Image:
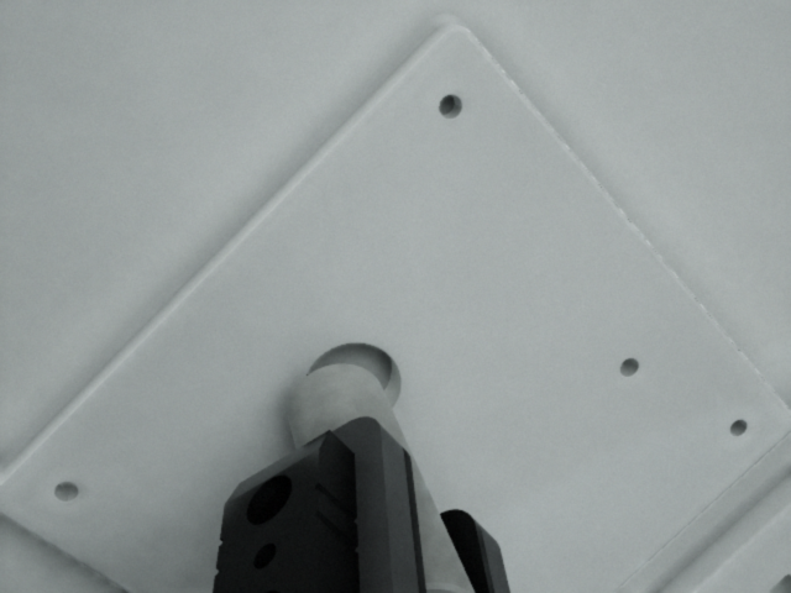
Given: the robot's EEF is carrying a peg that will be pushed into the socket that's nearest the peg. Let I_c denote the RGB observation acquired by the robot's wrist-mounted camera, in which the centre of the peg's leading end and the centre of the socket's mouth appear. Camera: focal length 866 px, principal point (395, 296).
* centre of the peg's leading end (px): (336, 404)
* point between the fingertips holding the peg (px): (377, 547)
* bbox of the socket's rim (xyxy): [303, 343, 400, 432]
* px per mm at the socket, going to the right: 5.7
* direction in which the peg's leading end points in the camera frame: [-0.25, -0.43, 0.87]
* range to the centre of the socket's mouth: 15.3 cm
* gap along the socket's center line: 8.9 mm
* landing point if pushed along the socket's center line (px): (327, 381)
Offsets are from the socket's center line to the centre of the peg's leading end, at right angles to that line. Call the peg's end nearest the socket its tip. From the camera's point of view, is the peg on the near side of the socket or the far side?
The near side.
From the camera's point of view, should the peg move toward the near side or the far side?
Toward the far side.
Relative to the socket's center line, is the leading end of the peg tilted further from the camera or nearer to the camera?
nearer
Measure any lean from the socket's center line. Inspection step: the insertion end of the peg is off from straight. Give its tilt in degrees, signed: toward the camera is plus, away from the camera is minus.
6°
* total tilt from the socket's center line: 6°
